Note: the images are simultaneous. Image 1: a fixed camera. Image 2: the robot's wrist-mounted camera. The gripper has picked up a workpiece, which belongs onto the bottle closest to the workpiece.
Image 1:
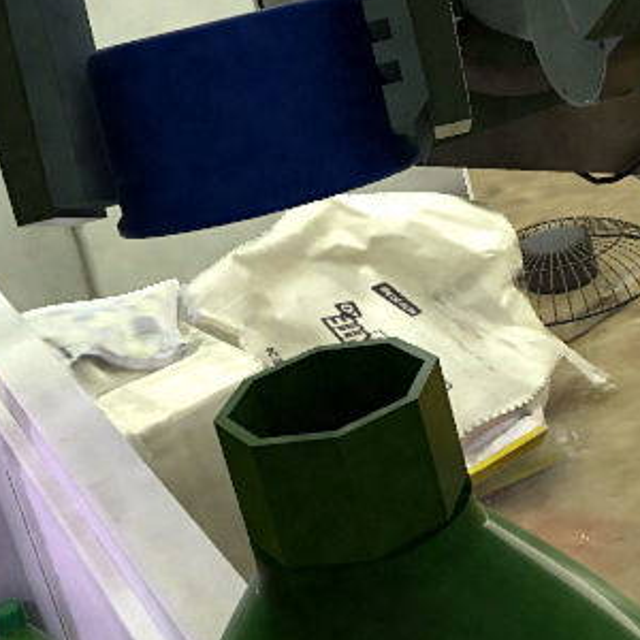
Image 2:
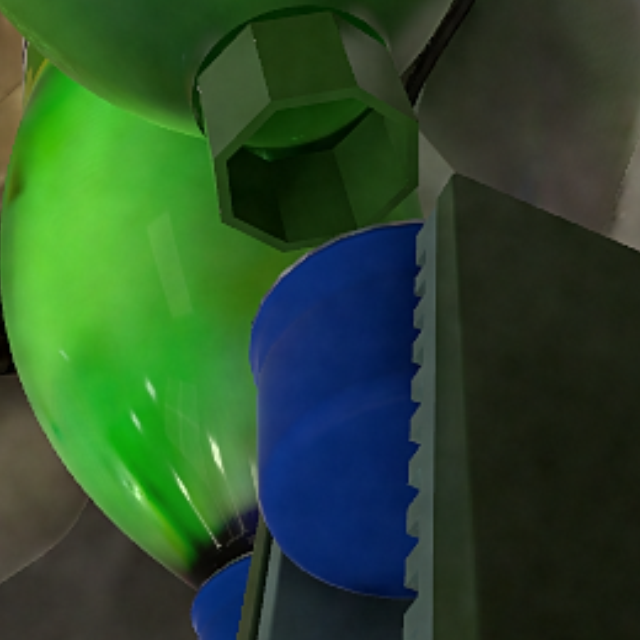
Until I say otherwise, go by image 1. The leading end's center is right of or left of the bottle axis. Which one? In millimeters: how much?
0.0 mm

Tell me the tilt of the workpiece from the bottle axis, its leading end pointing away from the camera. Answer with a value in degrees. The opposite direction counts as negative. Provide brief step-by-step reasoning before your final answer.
If it were straight, the workpiece would be seen about 74° from end-on
It's seen about 84° from end-on
Its rear end leans 84 - 74 = 10° farther from the camera, so its leading end points closer to the camera
So: -10

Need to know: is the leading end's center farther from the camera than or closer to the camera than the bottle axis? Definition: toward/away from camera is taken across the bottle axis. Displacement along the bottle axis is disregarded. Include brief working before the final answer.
Image 1: leading end at (272, 194), bottle at (326, 388)
Image 2: leading end at (409, 341), bottle at (319, 173)
Let g be the gap along the axis, d the offset away from image 1's camera, and s the offset to the right in image 1
s ≈ 0.0 mm
In image 1 it looks 20.5 mm out along the axis: 0.92 g + 0.4 d = 20.5
In image 2 it looks 3.8 mm across the axis (right is positive): -0.86 d + 0.51 s = 3.8
Solving: g = 24.2 mm, d = -4.4 mm
So: Closer

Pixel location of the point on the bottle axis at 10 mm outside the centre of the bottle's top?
(303, 305)

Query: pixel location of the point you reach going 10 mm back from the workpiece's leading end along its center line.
(247, 99)

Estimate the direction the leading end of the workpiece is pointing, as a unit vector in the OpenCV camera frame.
[0.23, 0.96, 0.14]

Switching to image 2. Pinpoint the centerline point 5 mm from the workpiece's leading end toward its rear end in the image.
(414, 380)

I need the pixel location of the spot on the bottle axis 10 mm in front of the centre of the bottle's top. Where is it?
(338, 235)

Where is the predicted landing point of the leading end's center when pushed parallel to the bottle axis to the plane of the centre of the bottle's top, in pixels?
(355, 177)

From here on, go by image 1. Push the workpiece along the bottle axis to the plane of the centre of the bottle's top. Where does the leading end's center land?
(331, 403)
